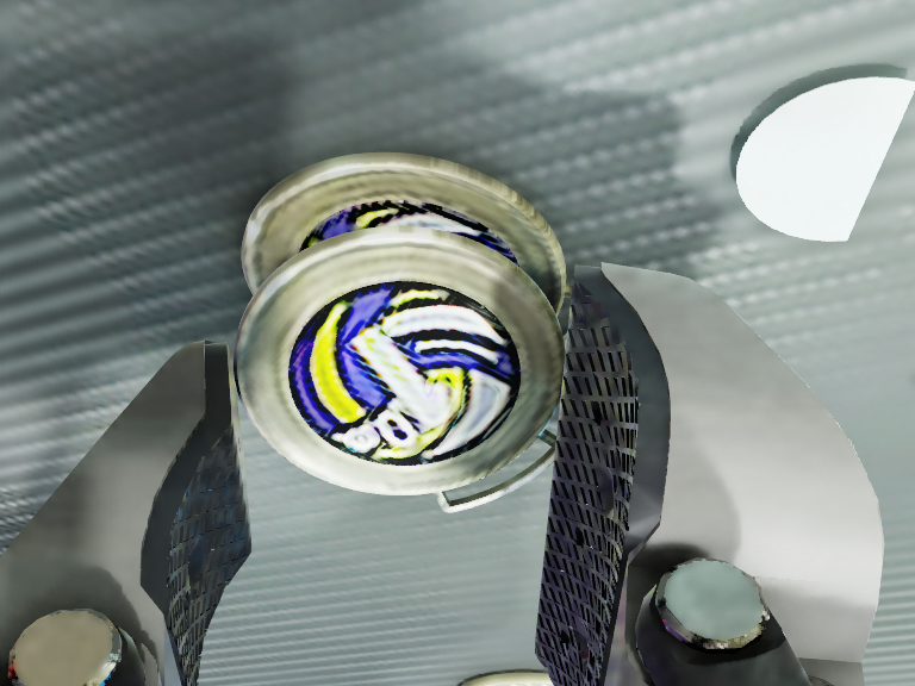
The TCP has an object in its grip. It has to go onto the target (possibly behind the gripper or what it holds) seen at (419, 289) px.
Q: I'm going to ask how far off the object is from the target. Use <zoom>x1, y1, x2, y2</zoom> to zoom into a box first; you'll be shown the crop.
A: <zoom>160, 0, 730, 570</zoom>
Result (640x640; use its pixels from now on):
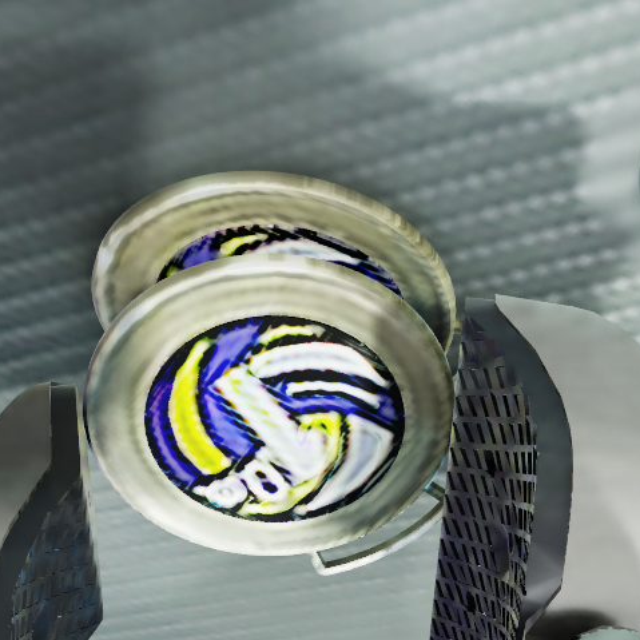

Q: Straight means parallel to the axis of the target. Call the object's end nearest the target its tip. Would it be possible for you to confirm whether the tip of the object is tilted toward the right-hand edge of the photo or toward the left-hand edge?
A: It is tilted toward the left-hand edge.

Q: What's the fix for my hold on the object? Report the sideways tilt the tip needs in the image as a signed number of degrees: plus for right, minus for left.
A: 4°

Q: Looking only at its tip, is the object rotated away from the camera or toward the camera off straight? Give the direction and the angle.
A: Away from the camera, 17°

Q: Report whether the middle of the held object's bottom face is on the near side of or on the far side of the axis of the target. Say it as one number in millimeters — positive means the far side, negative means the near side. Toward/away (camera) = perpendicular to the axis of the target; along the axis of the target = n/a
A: 5.3

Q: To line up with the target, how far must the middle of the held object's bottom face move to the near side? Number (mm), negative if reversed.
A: 5.3
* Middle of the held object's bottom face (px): [282, 424]
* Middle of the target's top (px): [291, 324]
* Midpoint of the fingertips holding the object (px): [269, 404]
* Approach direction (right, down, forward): [0.08, -0.79, 0.61]
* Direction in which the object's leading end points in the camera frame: [-0.03, -0.59, 0.81]
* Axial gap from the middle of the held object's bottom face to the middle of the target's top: 9.6 mm
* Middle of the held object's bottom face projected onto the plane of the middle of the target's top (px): [291, 355]
